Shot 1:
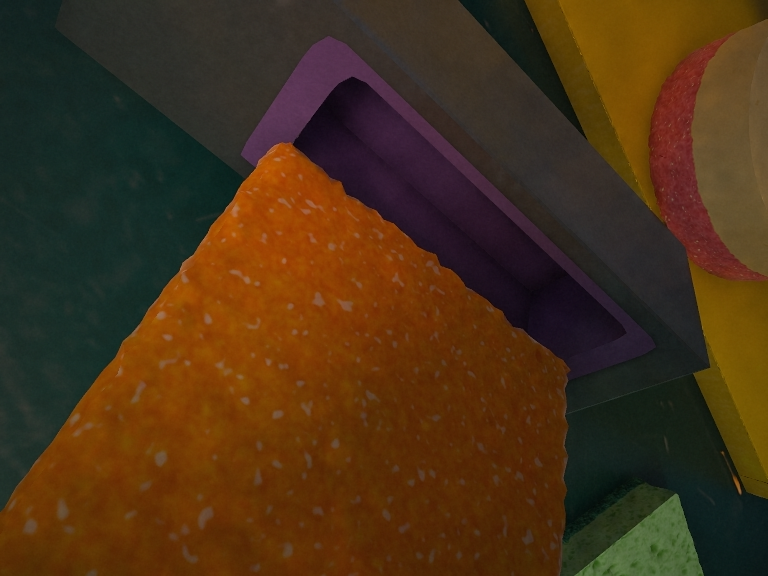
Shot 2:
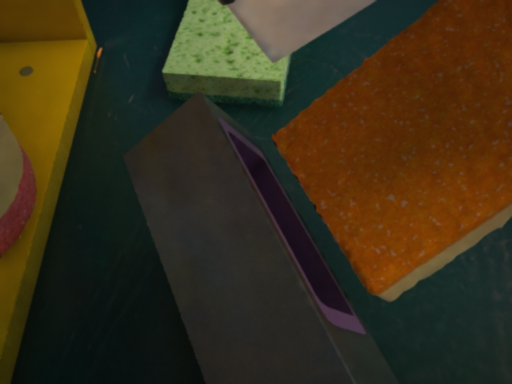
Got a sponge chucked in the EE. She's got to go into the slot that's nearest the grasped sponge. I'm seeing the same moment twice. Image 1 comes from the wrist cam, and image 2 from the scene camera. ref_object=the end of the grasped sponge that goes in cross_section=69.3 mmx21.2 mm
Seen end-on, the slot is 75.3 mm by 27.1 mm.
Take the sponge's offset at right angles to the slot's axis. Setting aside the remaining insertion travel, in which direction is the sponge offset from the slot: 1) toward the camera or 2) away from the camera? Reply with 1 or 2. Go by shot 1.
2
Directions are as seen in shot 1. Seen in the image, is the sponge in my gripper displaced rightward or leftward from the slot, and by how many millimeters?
Leftward, 7.3 mm
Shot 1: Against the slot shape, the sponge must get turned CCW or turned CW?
CW
